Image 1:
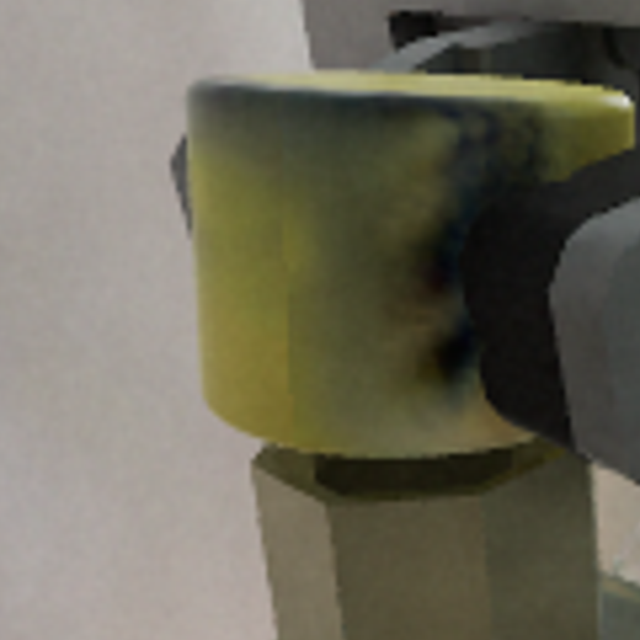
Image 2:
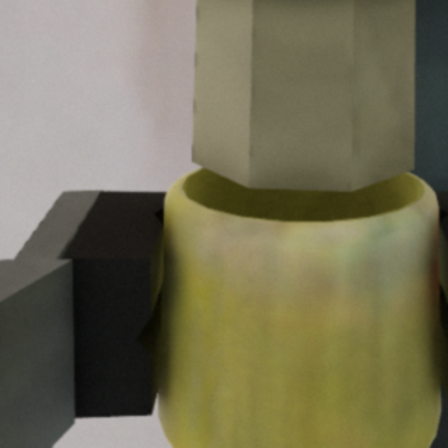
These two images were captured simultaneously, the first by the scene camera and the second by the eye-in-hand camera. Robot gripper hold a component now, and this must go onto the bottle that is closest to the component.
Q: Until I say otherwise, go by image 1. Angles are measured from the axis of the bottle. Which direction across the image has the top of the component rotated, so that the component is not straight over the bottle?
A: Right
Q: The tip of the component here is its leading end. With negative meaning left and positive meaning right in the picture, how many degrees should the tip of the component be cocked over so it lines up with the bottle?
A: 4.4°
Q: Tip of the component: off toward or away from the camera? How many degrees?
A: Toward, 2.2°
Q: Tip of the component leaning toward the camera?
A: Yes
